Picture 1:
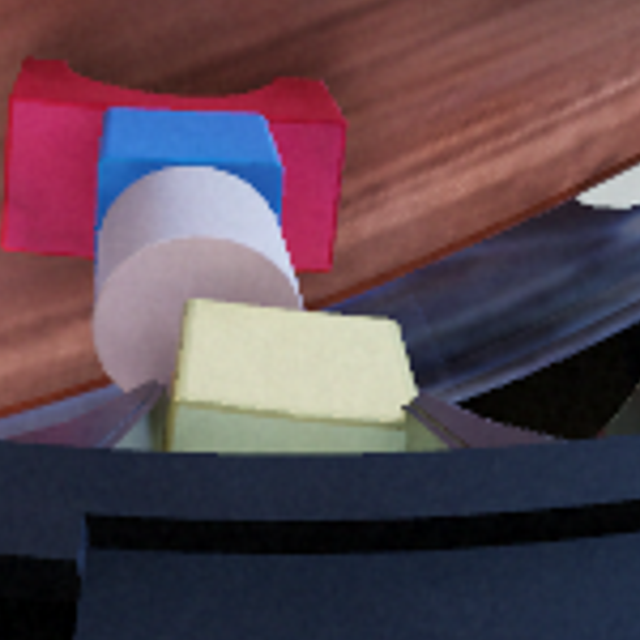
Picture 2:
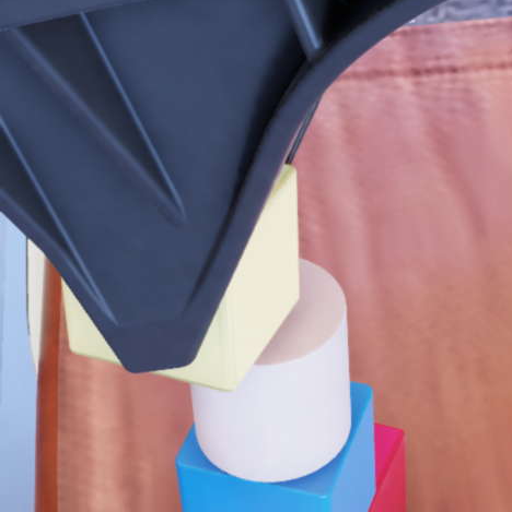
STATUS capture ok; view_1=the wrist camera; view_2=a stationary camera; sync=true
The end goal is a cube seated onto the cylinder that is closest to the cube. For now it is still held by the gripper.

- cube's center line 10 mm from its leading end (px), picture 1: [276, 441]
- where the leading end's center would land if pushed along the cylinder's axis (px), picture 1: [273, 393]
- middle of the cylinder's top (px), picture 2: [264, 307]
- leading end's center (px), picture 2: [187, 325]
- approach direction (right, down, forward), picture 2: [0.01, 0.76, 0.65]
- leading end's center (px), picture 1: [276, 403]
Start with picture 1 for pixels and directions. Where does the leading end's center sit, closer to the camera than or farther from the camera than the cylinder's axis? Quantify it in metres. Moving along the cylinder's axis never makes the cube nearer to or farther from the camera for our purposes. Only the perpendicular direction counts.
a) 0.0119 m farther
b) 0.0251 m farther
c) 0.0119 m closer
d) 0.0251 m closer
a
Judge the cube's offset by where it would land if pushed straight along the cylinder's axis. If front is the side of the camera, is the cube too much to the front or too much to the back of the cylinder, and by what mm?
Too much to the back, 11.9 mm.
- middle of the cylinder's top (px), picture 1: [199, 330]
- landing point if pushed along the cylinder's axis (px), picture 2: [188, 337]
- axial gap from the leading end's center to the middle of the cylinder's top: 0.0030 m
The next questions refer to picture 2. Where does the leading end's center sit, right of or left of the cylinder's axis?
left
